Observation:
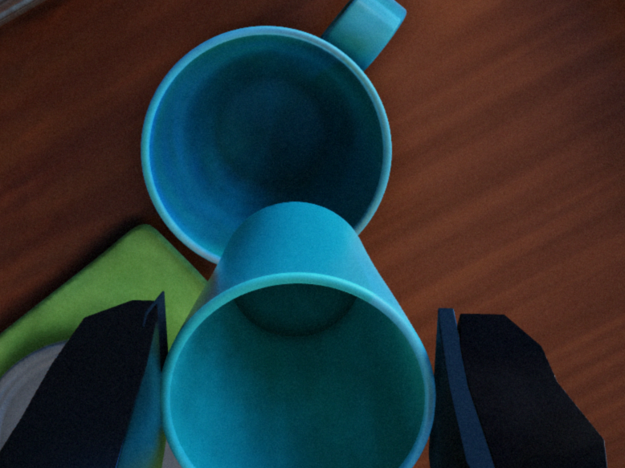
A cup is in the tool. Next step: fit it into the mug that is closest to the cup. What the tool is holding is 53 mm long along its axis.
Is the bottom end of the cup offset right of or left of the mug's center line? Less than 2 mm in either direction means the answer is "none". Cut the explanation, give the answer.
Right
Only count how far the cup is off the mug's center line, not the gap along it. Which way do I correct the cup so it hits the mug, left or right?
left
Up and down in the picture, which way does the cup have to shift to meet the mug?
Up
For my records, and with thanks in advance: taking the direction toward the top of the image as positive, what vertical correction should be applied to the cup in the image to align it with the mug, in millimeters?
+21 mm
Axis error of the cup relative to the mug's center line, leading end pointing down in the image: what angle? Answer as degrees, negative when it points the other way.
-7.0
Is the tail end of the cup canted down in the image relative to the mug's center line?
Yes
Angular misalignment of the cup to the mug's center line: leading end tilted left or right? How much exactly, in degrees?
Left, 0.3 deg
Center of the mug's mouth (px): [266, 152]
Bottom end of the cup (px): [294, 269]
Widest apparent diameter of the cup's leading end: 146 px
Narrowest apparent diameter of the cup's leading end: 136 px
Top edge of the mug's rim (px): [265, 34]
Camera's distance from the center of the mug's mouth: 21.5 cm
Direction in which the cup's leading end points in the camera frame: [0.00, -0.23, 0.97]
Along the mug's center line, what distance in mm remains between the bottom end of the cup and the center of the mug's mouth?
Can't tell exactly from nearly end-on: about 9 to 32 mm. A look from the side would settle it.
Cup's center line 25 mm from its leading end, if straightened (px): [294, 306]
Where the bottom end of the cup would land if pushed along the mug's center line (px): [294, 240]
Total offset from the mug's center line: 22 mm
